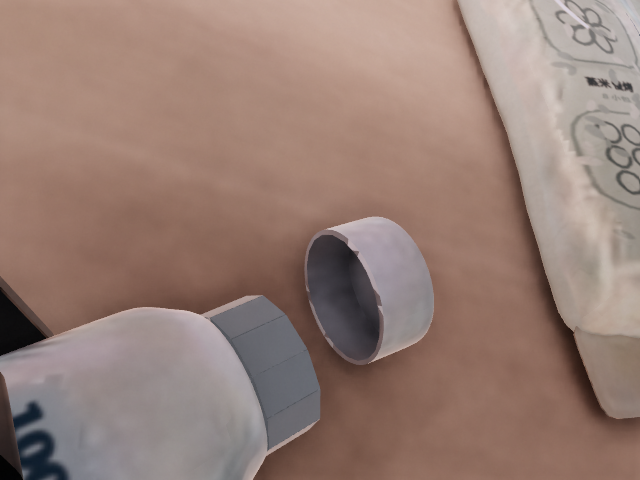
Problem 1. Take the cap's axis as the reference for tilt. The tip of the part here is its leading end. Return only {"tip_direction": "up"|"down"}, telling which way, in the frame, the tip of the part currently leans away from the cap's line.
{"tip_direction": "up"}
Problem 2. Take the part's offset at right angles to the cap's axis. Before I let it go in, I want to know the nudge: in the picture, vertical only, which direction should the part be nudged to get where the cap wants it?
Up
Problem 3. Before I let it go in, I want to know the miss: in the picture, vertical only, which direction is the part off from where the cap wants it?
Down
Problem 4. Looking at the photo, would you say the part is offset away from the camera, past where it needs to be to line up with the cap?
No
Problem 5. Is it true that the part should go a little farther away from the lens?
Yes
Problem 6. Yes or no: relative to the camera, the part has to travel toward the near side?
No
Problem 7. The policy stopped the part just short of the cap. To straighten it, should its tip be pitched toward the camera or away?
Its tip should be pitched toward the camera.
